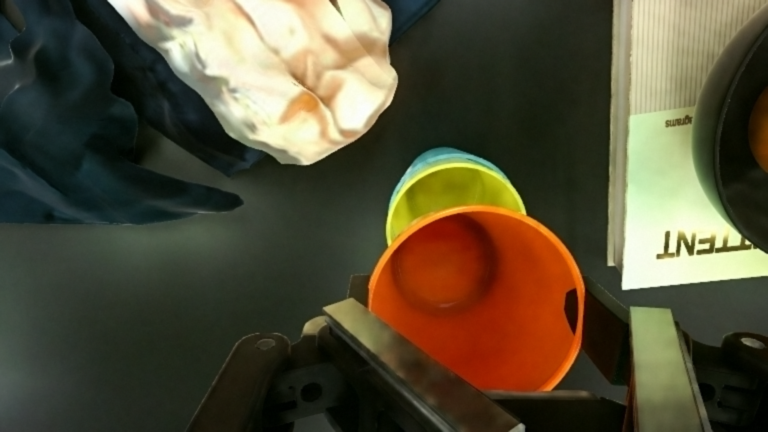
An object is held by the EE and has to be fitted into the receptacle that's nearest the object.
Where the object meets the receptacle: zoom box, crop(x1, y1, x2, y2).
crop(290, 2, 720, 432)
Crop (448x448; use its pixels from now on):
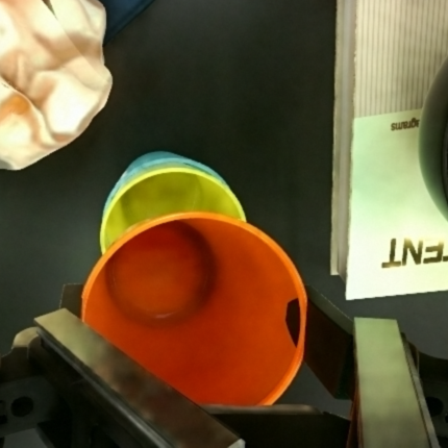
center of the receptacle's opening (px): (173,239)
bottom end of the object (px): (159,271)
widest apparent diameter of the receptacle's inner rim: 140 px
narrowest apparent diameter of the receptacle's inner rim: 128 px
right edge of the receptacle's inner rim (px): (243,223)
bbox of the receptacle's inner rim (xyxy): [104, 172, 242, 300]
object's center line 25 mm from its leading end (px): (166,283)
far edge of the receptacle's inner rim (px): (187,299)
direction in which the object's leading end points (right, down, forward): [0.00, -0.12, 0.99]
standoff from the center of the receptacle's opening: 10.6 mm
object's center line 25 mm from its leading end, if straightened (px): (163,294)
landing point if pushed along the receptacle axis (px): (157,262)
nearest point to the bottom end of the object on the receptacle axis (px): (175,247)
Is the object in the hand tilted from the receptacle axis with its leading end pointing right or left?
left
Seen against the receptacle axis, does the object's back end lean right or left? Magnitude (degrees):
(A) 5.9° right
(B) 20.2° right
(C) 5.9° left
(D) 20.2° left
A
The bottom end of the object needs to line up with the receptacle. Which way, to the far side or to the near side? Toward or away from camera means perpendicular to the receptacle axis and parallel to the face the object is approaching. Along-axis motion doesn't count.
near side
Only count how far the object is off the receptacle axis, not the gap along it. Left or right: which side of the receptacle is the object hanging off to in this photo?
left
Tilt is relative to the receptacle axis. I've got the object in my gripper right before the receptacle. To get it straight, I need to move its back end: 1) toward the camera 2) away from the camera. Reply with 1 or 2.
2
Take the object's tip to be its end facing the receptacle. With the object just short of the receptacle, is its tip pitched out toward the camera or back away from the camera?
Back away from the camera
